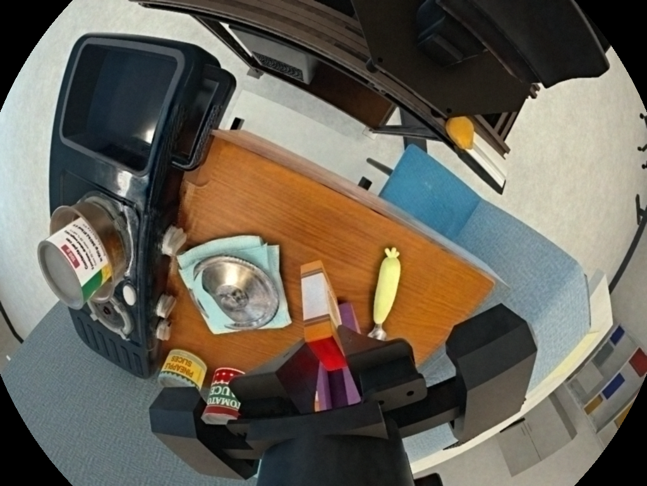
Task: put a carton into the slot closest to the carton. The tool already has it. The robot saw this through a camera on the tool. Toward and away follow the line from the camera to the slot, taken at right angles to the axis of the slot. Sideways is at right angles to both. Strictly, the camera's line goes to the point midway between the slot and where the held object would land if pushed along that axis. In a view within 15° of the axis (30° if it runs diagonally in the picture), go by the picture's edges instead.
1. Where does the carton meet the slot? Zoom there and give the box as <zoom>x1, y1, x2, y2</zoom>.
<zoom>240, 286, 440, 486</zoom>
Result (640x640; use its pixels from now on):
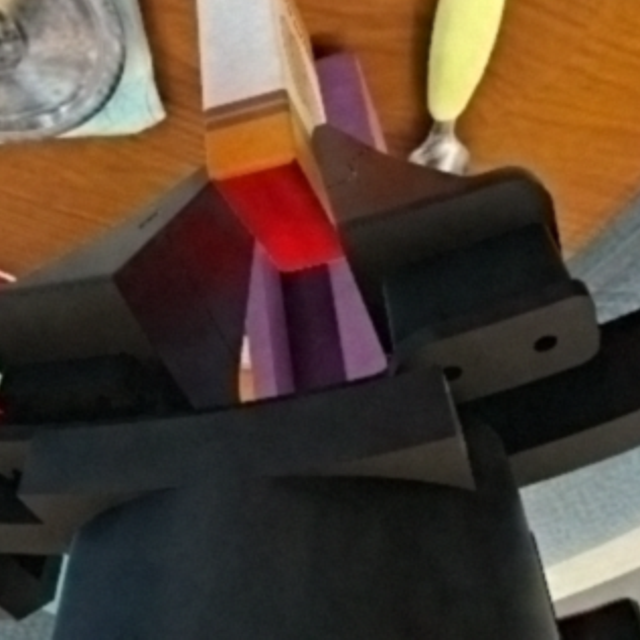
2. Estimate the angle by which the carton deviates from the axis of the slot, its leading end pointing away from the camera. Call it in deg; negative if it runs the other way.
-3.2
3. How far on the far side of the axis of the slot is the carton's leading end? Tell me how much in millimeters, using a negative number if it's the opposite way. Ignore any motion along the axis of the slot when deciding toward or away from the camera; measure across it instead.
20.2
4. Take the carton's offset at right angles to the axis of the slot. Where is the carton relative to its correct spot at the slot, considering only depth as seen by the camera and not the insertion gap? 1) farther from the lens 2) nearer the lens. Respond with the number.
1
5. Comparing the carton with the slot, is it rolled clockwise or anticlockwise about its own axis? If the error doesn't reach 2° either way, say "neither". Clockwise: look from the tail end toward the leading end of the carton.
neither
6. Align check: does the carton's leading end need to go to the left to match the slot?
yes
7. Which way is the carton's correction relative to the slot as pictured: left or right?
Left
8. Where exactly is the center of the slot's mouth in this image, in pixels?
(297, 284)
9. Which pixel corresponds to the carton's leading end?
(297, 144)
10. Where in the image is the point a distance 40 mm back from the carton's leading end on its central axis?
(248, 51)
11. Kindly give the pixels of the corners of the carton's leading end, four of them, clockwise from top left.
(252, 51), (309, 34), (353, 257), (281, 275)
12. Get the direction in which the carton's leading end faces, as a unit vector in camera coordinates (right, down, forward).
[0.30, 0.77, 0.57]
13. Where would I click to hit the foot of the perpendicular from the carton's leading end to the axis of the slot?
(264, 244)
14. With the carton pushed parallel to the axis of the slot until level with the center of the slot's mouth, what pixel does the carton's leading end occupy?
(324, 194)
